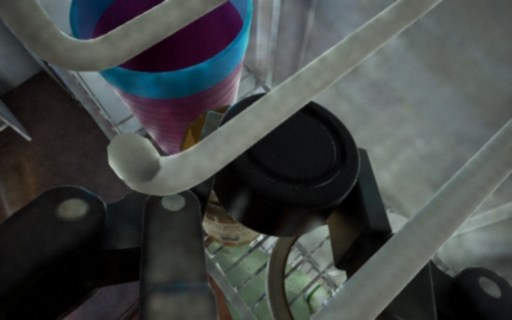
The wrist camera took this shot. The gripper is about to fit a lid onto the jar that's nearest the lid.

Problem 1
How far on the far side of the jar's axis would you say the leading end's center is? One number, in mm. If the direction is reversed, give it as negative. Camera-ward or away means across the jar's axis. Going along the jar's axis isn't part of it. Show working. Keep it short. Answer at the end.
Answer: Leading end at (275, 177), jar at (228, 146)
Gap along the axis ≈ 10.2 mm
Pushed straight on, it lands at (272, 187)
Its miss has a component of 38.3 px towards the camera
Scale that way ≈ 2.44 px/mm
Offset = 38.3 / 2.44 = 15.7 mm
Final answer: -15.7

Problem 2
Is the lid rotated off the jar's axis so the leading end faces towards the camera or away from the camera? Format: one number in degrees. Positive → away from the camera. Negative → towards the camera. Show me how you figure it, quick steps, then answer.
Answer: Leading end at (275, 177)
10 mm back along its center line: (283, 159)
If it were straight, that would be at (278, 165)
The difference has a component of 6.8 px away from the camera
At about 2.92 px/mm, that's 6.8 / 2.92 = 2.3 mm
Its tail end leans asin(2.3 / 10) = 13° that way, so its leading end points towards the camera
Final answer: -13

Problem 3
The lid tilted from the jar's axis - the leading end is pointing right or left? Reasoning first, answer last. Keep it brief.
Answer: Leading end at (275, 177)
10 mm back along its center line: (283, 159)
If it were straight, that would be at (278, 165)
The difference has a component of 5.3 px right
At about 3.18 px/mm, that's 5.3 / 3.18 = 1.7 mm
Its tail end leans asin(1.7 / 10) = 10° that way, so its leading end points left
Final answer: Left

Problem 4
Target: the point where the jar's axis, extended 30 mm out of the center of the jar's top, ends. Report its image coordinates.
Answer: (224, 102)

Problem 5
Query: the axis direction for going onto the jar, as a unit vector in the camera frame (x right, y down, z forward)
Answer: [-0.04, 0.41, 0.91]

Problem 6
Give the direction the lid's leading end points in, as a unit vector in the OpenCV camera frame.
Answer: [-0.21, 0.59, 0.78]
